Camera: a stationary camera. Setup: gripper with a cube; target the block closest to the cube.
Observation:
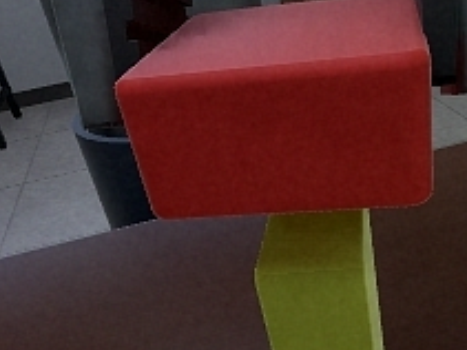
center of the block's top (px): [314, 208]
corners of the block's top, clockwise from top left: [278, 167], [364, 159], [364, 264], [250, 272]
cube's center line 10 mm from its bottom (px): [291, 75]
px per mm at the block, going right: 7.4
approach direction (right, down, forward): [0.14, 0.83, 0.53]
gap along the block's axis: 9.3 mm
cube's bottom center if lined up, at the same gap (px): [305, 144]
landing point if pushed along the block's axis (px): [313, 221]
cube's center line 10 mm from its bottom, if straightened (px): [290, 75]

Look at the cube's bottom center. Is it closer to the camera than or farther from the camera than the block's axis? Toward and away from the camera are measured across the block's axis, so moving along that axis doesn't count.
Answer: closer

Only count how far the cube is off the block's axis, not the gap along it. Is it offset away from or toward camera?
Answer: Toward

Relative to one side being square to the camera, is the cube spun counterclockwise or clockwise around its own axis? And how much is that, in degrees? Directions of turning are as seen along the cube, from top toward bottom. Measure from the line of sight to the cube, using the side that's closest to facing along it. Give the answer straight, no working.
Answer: 10° clockwise

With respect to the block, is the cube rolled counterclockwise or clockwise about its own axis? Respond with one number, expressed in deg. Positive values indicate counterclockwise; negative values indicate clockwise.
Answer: -2

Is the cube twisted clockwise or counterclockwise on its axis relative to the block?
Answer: clockwise

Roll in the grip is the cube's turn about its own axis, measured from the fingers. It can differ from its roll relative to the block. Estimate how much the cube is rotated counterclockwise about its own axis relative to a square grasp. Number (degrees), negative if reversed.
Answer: -1
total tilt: 1°
